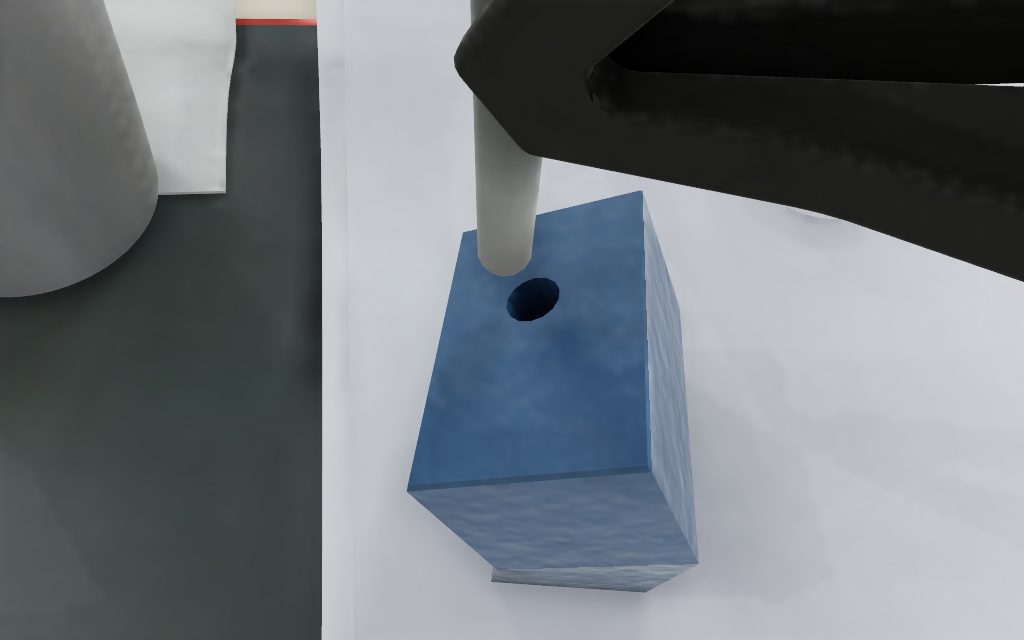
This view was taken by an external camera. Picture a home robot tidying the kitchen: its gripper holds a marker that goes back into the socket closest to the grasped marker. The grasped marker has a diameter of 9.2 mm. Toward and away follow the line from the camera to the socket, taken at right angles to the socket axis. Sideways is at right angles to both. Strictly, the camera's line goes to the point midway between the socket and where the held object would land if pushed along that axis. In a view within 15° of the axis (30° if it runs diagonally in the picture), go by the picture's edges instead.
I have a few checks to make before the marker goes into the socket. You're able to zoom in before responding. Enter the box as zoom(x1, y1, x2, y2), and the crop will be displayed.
zoom(350, 110, 600, 360)
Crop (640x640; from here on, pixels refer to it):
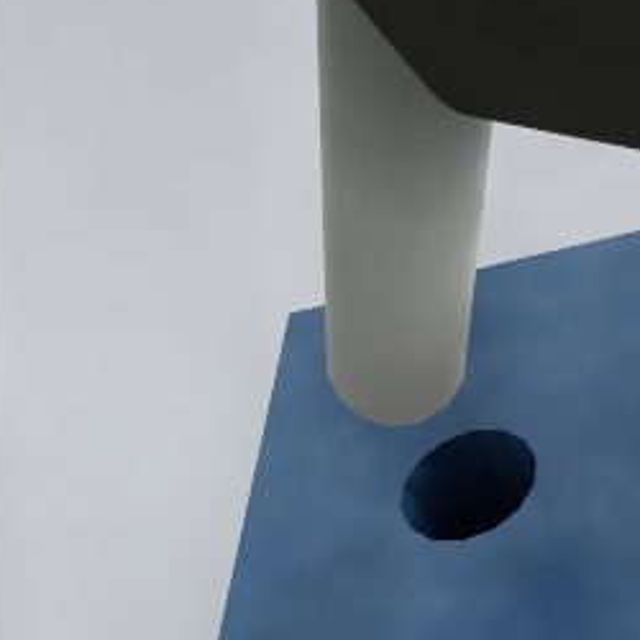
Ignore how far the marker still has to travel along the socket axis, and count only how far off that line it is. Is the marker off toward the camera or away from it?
away
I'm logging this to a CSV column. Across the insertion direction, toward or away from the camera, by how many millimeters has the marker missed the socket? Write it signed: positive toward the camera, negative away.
-3
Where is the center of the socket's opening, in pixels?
(467, 483)
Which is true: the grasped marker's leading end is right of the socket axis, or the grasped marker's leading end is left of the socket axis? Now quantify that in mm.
0 mm
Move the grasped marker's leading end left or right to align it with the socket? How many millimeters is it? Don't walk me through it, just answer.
0 mm
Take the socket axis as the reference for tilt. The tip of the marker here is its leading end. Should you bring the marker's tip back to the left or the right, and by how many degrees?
The right, 16°
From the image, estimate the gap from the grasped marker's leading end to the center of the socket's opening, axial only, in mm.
10 mm
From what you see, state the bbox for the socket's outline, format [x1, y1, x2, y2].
[401, 429, 535, 540]
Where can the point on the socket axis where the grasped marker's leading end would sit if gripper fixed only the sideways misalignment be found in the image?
(414, 389)
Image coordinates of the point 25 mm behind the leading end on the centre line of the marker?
(405, 127)
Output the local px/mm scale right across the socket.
14.4
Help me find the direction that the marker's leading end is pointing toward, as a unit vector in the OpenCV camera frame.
[-0.03, 0.42, 0.91]
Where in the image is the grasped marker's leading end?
(395, 370)
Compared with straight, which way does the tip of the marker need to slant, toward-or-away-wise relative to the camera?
Toward the camera
